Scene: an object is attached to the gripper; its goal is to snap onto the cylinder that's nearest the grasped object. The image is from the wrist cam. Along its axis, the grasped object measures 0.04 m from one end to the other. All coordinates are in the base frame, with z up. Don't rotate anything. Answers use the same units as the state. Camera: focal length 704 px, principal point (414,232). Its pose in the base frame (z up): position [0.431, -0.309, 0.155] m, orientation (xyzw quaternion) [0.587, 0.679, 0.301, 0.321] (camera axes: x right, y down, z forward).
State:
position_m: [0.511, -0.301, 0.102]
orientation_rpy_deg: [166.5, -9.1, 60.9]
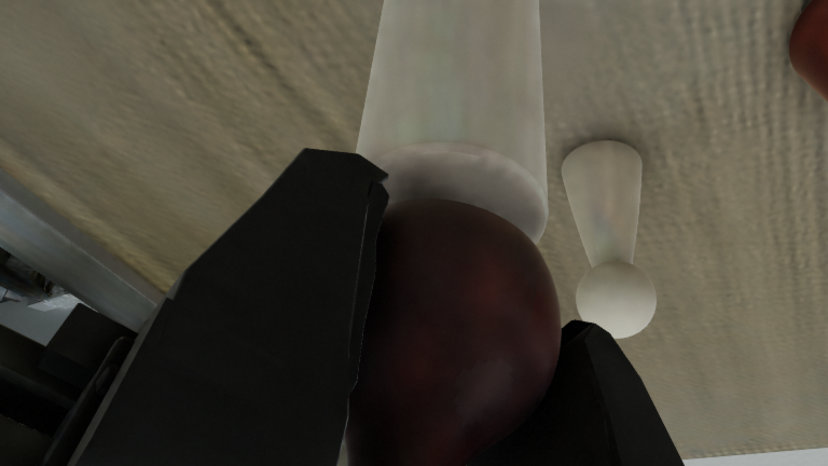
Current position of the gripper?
[0.511, -0.301, 0.102]
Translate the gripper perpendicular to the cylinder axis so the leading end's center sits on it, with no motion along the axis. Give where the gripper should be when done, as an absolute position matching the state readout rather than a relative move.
[0.511, -0.302, 0.102]
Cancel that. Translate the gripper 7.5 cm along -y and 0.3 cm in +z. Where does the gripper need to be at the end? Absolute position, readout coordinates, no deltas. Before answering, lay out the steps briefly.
Now at [0.511, -0.301, 0.102]
Move by [0.000, -0.075, 0.003]
x: 0.511 + 0.000 = 0.511
y: -0.301 - 0.075 = -0.376
z: 0.102 + 0.003 = 0.105
Answer: [0.511, -0.376, 0.105]
